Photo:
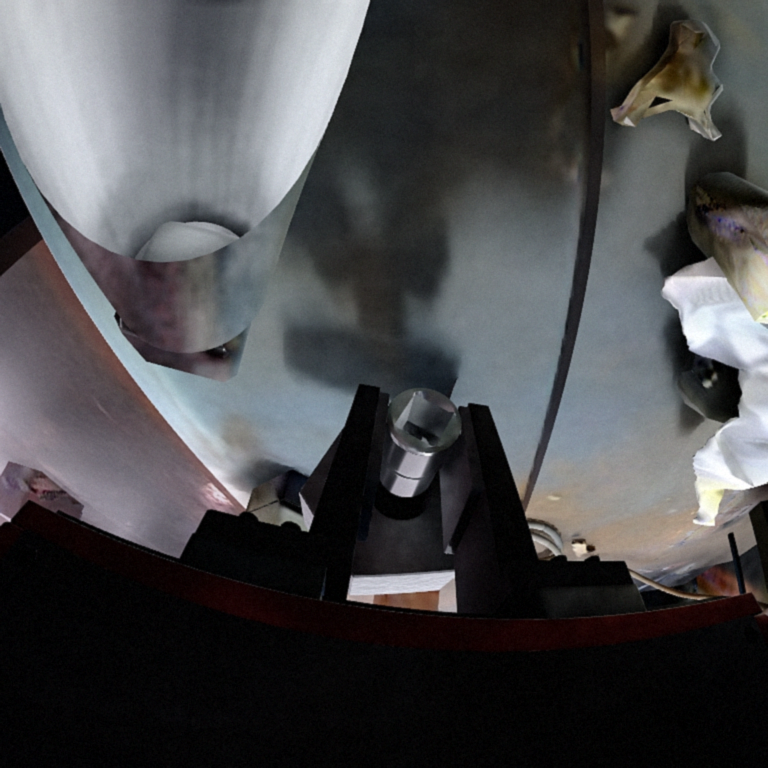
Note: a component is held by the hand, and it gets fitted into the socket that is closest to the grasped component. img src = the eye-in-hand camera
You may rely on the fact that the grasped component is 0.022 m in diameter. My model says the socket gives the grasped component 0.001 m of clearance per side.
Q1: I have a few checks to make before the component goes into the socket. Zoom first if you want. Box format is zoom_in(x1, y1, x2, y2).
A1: zoom_in(300, 370, 490, 560)
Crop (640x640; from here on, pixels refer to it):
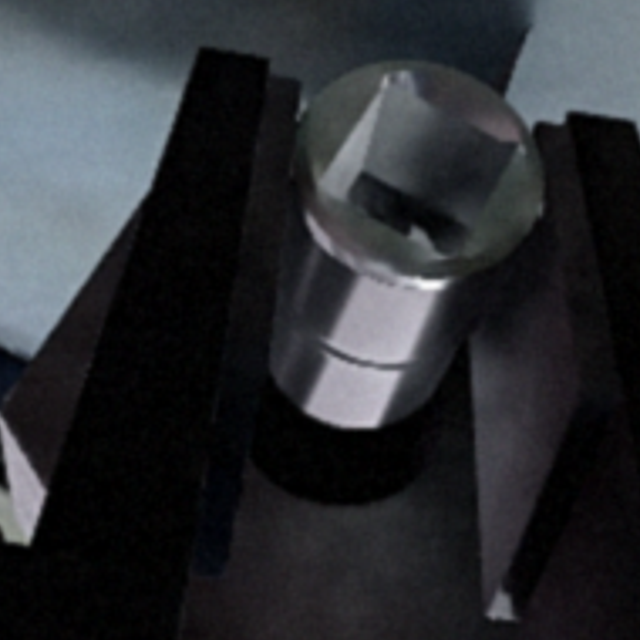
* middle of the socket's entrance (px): (338, 406)
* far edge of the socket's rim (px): (367, 320)
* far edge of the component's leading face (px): (380, 268)
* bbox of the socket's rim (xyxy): [230, 314, 443, 506]
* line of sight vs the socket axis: 27°
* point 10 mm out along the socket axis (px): (351, 365)
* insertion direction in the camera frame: [-0.11, 0.66, 0.75]
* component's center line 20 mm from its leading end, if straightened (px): (387, 245)
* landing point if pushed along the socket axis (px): (343, 379)
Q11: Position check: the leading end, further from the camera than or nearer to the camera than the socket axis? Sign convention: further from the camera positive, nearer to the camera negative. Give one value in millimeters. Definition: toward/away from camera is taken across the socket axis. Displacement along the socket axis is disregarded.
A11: 4
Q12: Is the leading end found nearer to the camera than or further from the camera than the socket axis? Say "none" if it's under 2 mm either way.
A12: further
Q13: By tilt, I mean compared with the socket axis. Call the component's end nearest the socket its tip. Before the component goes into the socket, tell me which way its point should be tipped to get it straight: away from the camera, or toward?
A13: Toward
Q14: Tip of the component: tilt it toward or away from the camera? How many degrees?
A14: Toward, 5°
